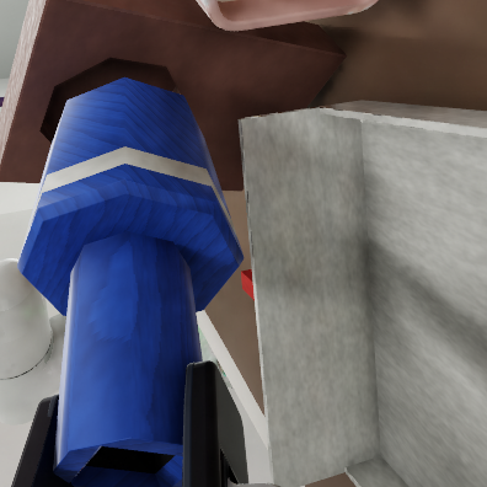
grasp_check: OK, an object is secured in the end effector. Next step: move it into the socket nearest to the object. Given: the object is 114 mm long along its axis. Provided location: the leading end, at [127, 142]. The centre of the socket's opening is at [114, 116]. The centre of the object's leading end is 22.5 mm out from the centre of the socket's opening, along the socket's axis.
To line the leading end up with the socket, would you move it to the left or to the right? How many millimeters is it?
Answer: left, 2.2 mm
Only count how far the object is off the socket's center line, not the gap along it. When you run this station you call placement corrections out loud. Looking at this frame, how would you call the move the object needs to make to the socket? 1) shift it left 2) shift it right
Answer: 1
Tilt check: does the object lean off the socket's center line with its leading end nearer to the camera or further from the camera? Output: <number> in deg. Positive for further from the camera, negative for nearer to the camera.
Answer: 11.0
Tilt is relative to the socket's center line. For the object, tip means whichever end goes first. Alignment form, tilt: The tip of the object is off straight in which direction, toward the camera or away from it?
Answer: The tip is off straight by 11.0° away from the camera.
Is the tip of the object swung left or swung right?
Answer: It's swung right.
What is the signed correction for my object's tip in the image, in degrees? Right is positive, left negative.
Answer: -10.9°
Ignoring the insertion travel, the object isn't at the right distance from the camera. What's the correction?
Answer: Move it farther from the camera.
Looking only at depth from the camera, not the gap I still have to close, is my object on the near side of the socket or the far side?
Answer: It's on the near side.
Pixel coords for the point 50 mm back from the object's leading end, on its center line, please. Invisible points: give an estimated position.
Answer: [129, 239]
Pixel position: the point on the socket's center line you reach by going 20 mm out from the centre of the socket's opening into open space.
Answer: [124, 148]
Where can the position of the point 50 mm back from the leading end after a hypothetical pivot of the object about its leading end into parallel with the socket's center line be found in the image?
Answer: [162, 248]
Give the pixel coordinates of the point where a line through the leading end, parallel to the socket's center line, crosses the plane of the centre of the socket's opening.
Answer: [115, 106]
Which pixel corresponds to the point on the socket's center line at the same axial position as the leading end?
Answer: [125, 153]
